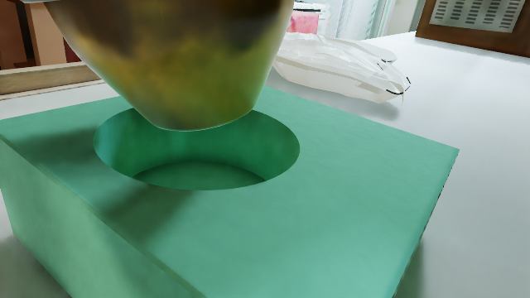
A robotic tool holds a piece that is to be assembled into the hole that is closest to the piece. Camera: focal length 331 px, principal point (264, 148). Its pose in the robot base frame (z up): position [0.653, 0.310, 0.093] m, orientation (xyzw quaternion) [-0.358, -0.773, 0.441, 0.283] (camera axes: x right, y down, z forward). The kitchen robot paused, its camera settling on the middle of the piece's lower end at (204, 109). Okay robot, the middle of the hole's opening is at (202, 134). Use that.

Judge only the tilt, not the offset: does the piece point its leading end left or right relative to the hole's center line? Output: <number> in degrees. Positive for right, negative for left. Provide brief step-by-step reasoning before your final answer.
Leading end at (204, 109)
30 mm back along its center line: (184, 16)
If it were straight, that would be at (208, 16)
The difference has a component of 23.6 px left
At about 3.41 px/mm, that's 23.6 / 3.41 = 6.9 mm
Its top leans asin(6.9 / 30) = 13° that way, so its leading end points right
=> 13

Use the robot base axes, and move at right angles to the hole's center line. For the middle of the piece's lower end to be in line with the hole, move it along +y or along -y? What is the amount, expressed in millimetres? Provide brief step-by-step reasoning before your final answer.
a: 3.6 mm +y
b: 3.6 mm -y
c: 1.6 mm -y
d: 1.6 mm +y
Move right ≈ -0.1 mm, along [-0.70, 0.71, 0.00]
Move farther from the camera ≈ -5.2 mm, along [-0.71, -0.70, 0.00]
y: -0.1 × 0.71 + -5.2 × -0.7 = 3.6 mm
=> a

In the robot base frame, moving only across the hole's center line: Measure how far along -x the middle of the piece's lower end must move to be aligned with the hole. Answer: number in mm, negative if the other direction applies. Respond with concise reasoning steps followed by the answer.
Move right ≈ -0.1 mm, along [-0.70, 0.71, 0.00]
Move farther from the camera ≈ -5.2 mm, along [-0.71, -0.70, 0.00]
x: -0.1 × -0.7 + -5.2 × -0.71 = 3.8 mm
=> -3.8

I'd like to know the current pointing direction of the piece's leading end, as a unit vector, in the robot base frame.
[-0.17, 0.15, -0.97]

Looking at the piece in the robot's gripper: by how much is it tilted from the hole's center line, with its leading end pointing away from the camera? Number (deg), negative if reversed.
1

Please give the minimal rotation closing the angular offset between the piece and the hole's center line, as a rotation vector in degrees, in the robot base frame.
[-9, -10, 0]

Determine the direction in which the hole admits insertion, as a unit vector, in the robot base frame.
[0.00, 0.00, -1.00]

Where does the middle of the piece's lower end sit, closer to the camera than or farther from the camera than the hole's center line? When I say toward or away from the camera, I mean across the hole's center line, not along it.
Farther

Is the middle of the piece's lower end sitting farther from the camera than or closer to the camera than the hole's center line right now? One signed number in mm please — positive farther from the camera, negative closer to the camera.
5.2

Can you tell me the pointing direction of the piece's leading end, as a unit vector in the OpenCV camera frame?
[0.11, 0.86, 0.50]

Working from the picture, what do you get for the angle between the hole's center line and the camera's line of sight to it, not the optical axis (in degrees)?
65 deg

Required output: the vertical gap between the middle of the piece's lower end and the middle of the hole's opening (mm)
7.0 mm

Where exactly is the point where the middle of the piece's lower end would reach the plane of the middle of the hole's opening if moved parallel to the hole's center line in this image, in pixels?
(203, 127)
